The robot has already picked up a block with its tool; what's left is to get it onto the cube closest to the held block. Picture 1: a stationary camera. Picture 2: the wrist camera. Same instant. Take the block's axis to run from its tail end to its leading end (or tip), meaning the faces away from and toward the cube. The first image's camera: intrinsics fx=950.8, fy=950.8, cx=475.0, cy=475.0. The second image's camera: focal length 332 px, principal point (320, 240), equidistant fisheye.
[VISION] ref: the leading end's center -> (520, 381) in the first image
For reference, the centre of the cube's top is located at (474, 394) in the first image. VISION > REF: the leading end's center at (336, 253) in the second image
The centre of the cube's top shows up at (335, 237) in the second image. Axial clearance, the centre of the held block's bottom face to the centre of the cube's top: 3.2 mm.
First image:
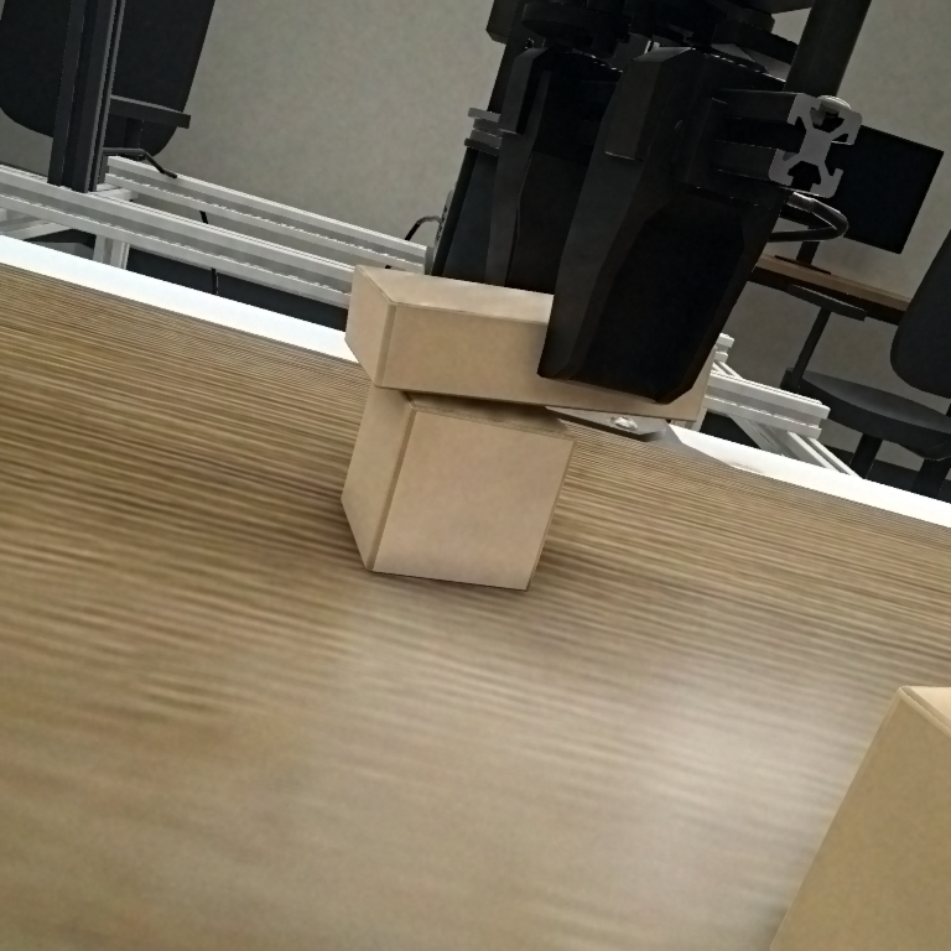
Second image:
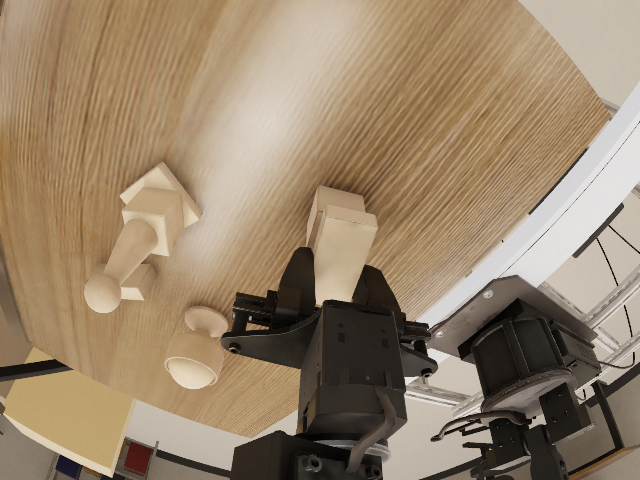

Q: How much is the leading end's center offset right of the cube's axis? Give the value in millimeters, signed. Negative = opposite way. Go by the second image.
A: 0.5
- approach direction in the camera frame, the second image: [0.03, -0.60, 0.80]
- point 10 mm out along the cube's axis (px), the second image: (335, 248)
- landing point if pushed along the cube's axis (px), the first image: (515, 398)
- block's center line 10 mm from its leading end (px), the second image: (337, 263)
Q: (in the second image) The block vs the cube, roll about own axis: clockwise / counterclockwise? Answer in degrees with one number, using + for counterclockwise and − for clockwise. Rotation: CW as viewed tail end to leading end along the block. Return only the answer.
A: 1
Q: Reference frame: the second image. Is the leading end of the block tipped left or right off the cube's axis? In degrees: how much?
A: left, 1°
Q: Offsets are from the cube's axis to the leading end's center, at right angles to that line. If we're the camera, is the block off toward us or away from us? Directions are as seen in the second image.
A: away from us
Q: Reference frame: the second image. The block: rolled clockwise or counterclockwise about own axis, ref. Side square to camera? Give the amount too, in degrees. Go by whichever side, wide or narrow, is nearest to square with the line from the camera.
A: clockwise, 18°
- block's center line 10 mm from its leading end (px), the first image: (532, 328)
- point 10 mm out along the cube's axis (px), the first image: (490, 340)
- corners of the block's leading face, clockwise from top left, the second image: (325, 203), (375, 214), (346, 295), (302, 287)
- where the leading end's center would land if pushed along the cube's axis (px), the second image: (336, 250)
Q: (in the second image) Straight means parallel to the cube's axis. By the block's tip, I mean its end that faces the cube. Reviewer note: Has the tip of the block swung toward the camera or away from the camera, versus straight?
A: The tip has swung 5° away from the camera.
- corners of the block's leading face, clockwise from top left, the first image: (343, 340), (632, 376), (702, 423), (374, 388)
